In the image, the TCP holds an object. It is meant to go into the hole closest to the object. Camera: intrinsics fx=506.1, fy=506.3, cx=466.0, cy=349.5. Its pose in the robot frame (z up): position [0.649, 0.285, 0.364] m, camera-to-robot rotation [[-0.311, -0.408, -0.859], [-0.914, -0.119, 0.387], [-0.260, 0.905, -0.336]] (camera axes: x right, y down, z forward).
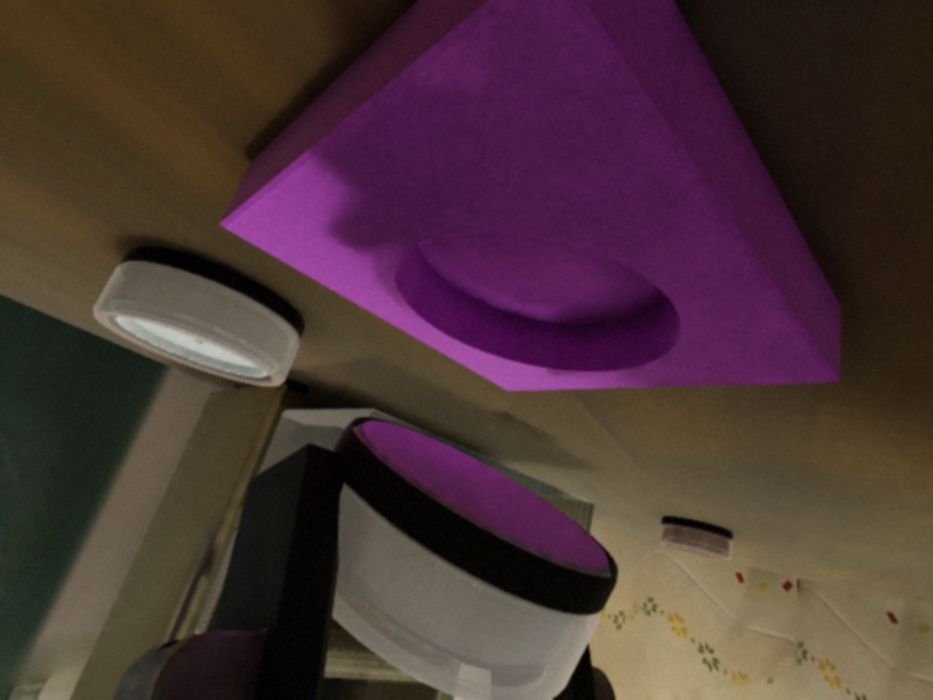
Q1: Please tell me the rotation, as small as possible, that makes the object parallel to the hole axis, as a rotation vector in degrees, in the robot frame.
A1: [18, 11, 0]

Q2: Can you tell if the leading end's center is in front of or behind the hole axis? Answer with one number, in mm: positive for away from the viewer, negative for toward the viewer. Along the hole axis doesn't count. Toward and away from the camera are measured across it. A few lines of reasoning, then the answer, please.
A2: Leading end at x=483, y=485, hole at x=529, y=316
Gap along the axis ≈ 36.9 mm
Pushed straight in, it lands at x=524, y=320
Its miss has a component of 4.9 px away from the viewer
Scale that way ≈ 1.92 px/mm
Offset = 4.9 / 1.92 = 2.6 mm
Answer: 2.6

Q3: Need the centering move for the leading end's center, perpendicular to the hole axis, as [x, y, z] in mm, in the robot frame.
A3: [2.2, -1.6, 0.0]

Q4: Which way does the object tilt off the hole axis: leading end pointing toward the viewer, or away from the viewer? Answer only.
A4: toward

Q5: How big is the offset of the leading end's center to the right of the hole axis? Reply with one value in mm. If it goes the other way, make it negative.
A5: -0.8

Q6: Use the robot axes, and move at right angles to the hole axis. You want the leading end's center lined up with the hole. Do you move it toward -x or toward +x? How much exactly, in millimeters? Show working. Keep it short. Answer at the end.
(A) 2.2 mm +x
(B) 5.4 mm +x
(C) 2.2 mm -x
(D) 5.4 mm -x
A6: Move to the right ≈ 0.8 mm, along [-0.31, -0.95, 0.00]
Move away from the viewer ≈ -2.6 mm, along [-0.95, 0.31, 0.00]
x: 0.8 × -0.31 + -2.6 × -0.95 = 2.2 mm
Answer: A

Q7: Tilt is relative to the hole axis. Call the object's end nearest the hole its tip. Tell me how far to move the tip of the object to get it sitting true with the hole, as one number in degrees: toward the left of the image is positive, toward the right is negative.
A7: 14°

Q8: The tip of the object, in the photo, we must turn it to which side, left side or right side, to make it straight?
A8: left

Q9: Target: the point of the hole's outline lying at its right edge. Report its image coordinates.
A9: x=670, y=349

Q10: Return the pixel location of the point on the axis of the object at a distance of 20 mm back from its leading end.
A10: x=435, y=575

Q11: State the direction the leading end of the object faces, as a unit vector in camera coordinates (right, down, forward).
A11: [0.47, -0.88, 0.04]

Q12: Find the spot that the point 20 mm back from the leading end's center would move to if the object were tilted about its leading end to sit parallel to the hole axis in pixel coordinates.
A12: x=456, y=592
